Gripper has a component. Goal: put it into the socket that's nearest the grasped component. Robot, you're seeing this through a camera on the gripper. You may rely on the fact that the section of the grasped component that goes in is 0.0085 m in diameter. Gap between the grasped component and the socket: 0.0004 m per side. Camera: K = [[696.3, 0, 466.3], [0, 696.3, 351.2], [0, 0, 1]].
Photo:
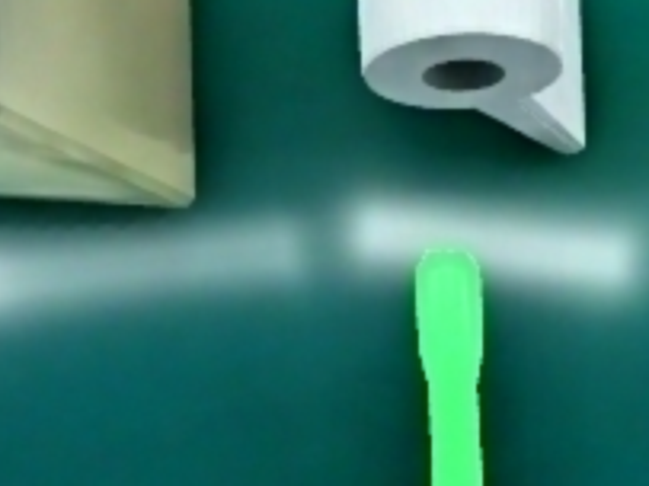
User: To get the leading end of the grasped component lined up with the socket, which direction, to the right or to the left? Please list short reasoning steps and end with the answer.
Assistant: Leading end at (446, 250), socket at (463, 76)
Gap along the axis ≈ 17.7 mm
Pushed straight in, it lands at (440, 116)
Its miss has a component of 24.6 px to the left
Scale that way ≈ 8.16 px/mm
Offset = 24.6 / 8.16 = 3.0 mm
=> Right
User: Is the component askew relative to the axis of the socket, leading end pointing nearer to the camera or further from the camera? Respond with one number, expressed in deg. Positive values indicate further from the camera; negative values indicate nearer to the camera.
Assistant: -8
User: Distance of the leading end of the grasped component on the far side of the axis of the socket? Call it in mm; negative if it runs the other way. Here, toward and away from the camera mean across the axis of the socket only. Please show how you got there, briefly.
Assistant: Leading end at (446, 250), socket at (463, 76)
Gap along the axis ≈ 17.7 mm
Pushed straight in, it lands at (440, 116)
Its miss has a component of 39.3 px further from the camera
Scale that way ≈ 2.82 px/mm
Offset = 39.3 / 2.82 = 13.9 mm
=> 13.9
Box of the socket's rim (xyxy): [421, 59, 505, 91]
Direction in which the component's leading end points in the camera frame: [-0.04, -0.99, -0.16]
